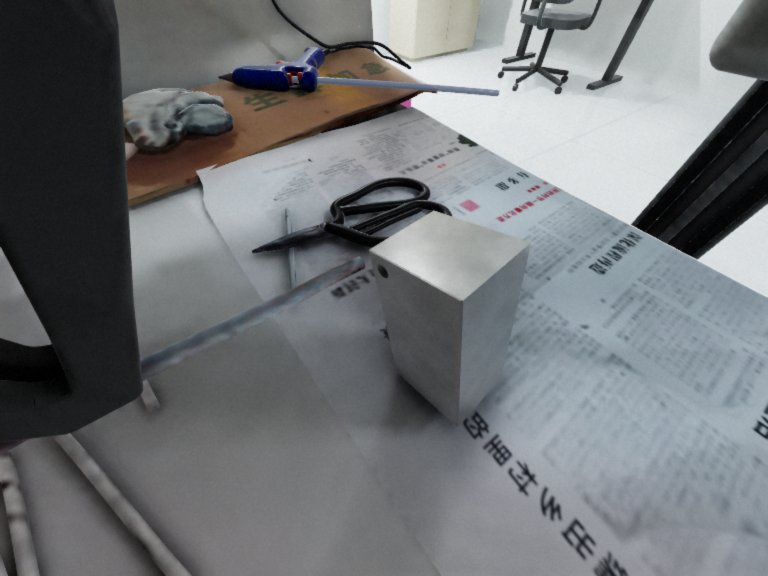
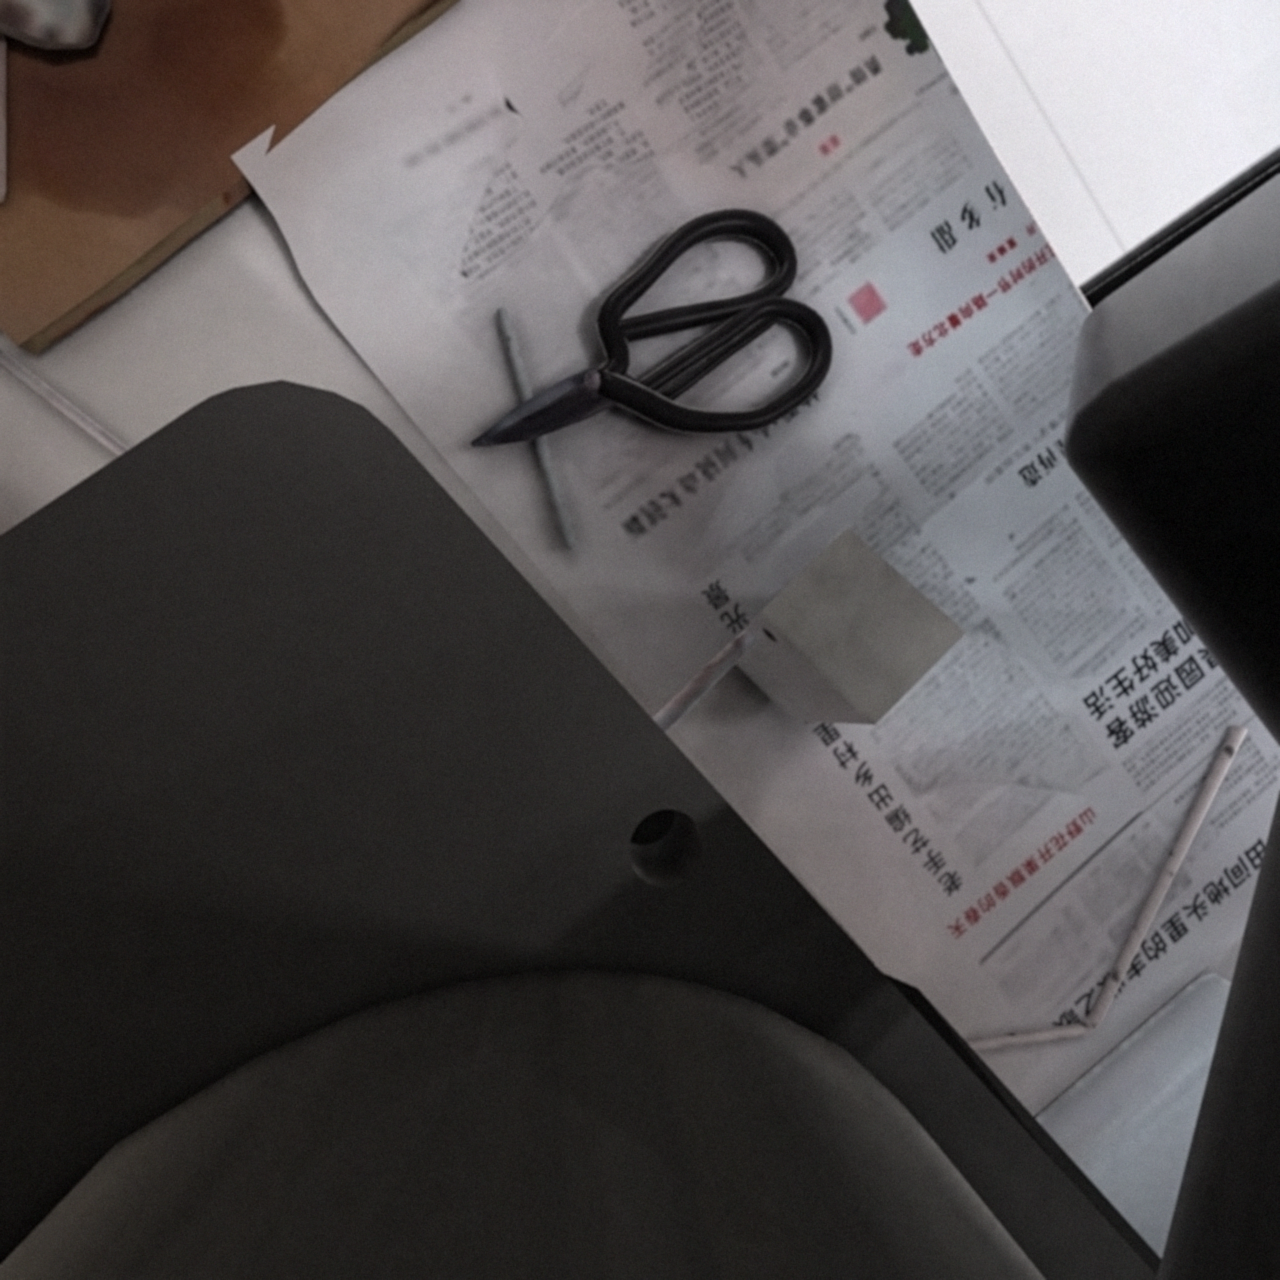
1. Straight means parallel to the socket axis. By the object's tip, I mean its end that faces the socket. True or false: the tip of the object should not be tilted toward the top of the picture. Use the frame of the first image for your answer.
False
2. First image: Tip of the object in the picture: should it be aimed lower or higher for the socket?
higher
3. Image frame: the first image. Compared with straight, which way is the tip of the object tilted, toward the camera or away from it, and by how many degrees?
Away from the camera, 4°
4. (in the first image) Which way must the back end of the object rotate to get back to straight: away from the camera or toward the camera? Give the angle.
Away from the camera, 4°
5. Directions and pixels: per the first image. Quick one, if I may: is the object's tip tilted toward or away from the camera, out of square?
Away
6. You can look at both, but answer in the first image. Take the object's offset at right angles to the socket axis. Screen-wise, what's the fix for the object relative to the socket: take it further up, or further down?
Take it further down on the screen.
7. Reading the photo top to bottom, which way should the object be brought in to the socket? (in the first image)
Toward the bottom
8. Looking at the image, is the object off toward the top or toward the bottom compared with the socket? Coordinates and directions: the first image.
It's off toward the top of the image.
